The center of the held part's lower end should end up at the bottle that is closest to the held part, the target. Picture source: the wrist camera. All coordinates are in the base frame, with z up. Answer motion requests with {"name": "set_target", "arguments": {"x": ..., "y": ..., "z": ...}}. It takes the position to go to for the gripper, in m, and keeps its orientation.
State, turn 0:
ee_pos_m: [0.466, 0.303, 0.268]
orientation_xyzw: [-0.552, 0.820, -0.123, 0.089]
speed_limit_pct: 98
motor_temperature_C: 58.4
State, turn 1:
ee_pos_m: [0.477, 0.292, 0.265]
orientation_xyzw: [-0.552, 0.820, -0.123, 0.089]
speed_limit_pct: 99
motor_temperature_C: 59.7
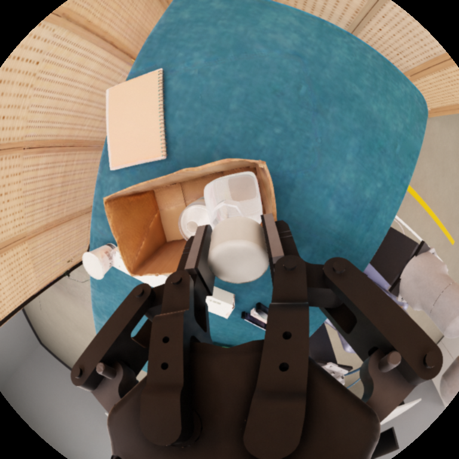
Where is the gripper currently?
[0.477, 0.292, 0.265]
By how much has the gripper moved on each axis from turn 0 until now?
[0.011, -0.011, -0.003]
